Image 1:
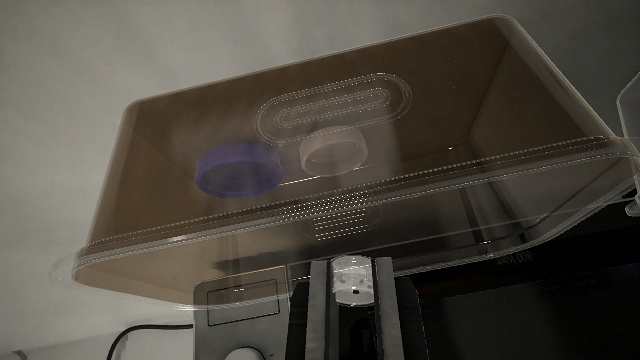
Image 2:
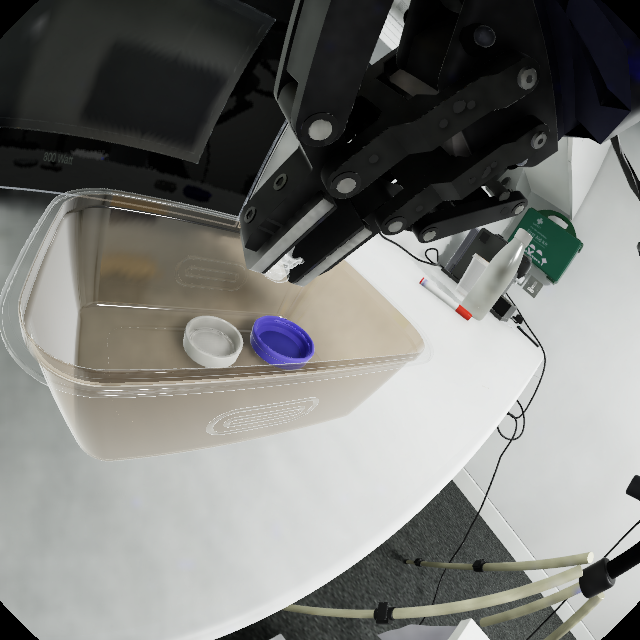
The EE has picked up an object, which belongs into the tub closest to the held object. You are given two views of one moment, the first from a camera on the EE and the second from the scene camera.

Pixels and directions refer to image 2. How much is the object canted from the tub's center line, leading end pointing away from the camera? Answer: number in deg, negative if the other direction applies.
4
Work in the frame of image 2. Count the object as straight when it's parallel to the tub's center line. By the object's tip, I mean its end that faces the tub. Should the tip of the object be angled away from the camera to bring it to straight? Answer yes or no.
no
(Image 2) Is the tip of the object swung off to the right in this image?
No.
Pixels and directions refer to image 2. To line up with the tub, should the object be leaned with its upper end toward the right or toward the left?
Its upper end should be leaned toward the left.
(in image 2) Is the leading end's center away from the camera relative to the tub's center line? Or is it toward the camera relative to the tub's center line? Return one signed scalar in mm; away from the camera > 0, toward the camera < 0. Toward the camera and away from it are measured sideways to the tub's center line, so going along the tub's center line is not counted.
-4.1
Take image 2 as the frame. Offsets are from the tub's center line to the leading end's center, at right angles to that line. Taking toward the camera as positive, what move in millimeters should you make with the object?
-4.1 mm
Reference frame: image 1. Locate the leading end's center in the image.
(354, 264)
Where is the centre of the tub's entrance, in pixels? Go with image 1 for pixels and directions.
(352, 259)
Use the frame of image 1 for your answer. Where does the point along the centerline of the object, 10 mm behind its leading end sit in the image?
(353, 292)
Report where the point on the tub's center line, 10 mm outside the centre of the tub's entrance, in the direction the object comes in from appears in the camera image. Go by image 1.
(357, 286)
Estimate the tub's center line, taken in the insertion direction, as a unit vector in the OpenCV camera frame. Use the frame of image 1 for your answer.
[-0.16, -0.89, 0.43]
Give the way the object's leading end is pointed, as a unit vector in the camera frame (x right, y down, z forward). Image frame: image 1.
[0.08, -0.80, 0.60]
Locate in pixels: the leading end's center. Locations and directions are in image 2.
(266, 265)
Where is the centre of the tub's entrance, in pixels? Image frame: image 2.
(260, 266)
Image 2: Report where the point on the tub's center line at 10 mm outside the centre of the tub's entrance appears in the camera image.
(270, 244)
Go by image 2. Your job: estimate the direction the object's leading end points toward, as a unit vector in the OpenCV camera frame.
[-0.70, 0.58, 0.41]
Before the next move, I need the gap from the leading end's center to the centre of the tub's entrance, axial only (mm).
3.1 mm
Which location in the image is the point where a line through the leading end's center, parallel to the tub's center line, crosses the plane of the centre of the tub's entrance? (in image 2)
(263, 272)
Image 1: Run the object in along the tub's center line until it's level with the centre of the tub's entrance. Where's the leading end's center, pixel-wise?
(352, 256)
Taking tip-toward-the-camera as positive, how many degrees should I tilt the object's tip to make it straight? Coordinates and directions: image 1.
13 degrees
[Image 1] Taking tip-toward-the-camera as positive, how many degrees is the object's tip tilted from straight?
-13 degrees
